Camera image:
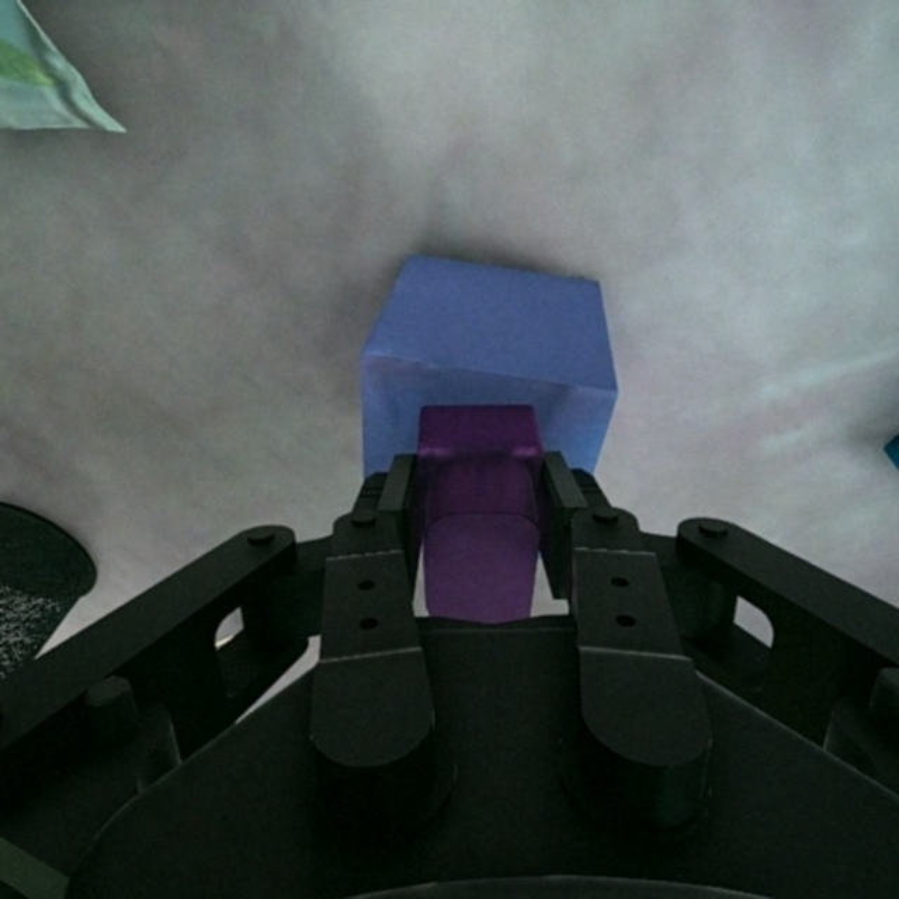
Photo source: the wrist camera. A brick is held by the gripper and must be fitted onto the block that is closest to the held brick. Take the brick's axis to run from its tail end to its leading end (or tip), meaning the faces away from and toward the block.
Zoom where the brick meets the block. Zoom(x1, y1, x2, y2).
zoom(210, 170, 690, 650)
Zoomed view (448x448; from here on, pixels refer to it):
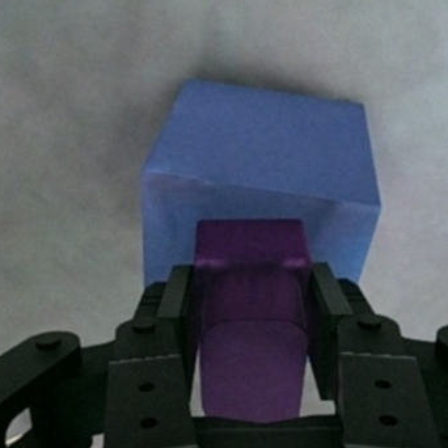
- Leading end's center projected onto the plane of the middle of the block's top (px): (249, 291)
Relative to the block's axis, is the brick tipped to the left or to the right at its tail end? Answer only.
Right
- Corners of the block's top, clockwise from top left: (139, 170), (385, 202), (333, 368), (143, 340)
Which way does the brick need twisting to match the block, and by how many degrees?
Clockwise, 5°
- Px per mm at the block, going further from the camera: 2.4
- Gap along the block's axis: 6 mm
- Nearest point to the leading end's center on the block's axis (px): (246, 292)
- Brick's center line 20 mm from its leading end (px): (250, 350)
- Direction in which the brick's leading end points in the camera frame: [0.00, -0.61, 0.79]
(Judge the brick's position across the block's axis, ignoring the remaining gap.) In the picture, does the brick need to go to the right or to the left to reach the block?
It needs to go to the left.
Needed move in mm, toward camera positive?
4 mm
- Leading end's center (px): (248, 302)
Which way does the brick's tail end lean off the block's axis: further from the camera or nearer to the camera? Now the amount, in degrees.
1 degree nearer
